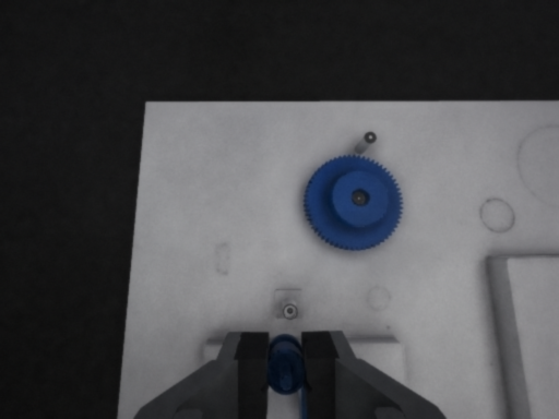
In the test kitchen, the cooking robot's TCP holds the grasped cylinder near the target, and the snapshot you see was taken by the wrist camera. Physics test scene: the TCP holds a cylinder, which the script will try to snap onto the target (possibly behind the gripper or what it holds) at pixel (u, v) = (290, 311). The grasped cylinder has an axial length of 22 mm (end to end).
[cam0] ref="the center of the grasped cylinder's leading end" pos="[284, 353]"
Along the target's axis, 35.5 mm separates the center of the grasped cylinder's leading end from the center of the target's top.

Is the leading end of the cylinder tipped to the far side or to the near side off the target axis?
Far side

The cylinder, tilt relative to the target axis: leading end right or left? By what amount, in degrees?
Right, 1°

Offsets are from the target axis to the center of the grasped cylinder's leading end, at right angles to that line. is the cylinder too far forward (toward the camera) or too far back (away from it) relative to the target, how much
too far back, 4 mm

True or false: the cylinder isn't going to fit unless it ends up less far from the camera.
True
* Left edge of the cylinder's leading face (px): [266, 356]
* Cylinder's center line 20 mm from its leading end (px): [285, 379]
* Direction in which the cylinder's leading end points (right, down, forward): [0.01, 0.24, 0.97]
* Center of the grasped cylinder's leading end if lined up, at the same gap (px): [295, 339]
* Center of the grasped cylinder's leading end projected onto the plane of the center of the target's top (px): [282, 321]
